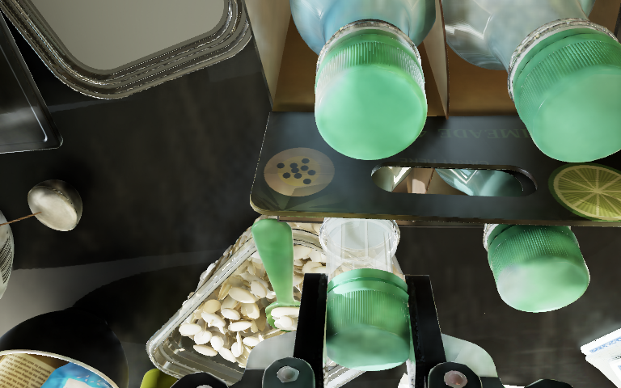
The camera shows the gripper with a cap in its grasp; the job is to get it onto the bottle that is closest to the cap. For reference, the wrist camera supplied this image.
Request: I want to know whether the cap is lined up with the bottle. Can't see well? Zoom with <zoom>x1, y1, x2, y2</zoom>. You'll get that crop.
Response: <zoom>300, 210, 440, 350</zoom>
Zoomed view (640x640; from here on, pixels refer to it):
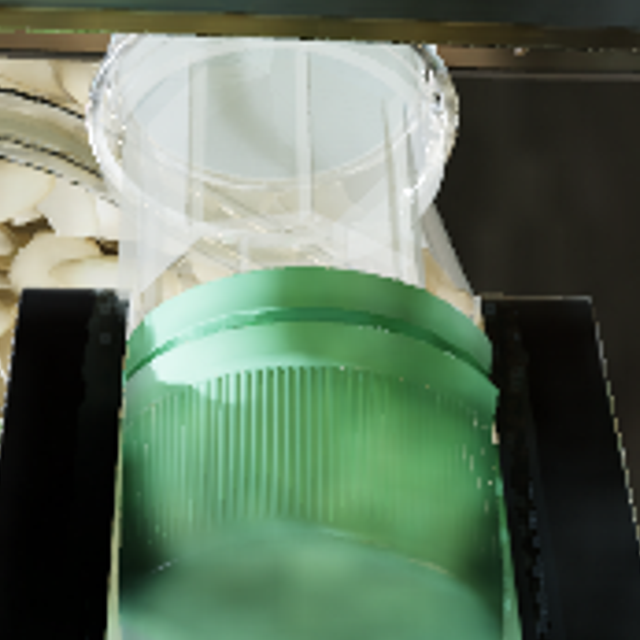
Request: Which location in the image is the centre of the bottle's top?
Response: (273, 316)
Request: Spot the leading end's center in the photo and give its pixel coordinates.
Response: (307, 377)
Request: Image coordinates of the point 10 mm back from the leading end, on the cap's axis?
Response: (309, 513)
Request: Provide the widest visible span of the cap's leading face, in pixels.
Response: 382
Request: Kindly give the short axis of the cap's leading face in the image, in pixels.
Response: 215
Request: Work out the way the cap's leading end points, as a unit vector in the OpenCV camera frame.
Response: [0.06, -0.71, 0.70]
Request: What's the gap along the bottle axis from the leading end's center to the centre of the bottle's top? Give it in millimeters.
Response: 3.2 mm
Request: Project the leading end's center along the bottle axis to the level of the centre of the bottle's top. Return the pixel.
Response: (305, 339)
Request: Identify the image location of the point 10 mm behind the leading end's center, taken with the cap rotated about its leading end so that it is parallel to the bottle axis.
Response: (310, 506)
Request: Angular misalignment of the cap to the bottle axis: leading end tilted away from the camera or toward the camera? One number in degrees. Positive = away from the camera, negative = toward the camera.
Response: -5
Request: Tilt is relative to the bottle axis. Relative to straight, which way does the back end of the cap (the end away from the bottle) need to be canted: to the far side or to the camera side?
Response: Camera side
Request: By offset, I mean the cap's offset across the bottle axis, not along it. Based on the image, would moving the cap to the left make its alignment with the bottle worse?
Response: No
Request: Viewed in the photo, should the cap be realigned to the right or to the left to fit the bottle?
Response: Left
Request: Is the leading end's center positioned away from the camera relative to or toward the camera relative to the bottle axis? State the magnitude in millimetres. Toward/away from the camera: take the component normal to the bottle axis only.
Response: 2.4 mm away
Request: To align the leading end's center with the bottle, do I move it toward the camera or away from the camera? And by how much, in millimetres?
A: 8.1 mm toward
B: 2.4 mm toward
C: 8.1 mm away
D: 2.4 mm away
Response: B
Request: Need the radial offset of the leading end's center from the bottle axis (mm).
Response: 3.2
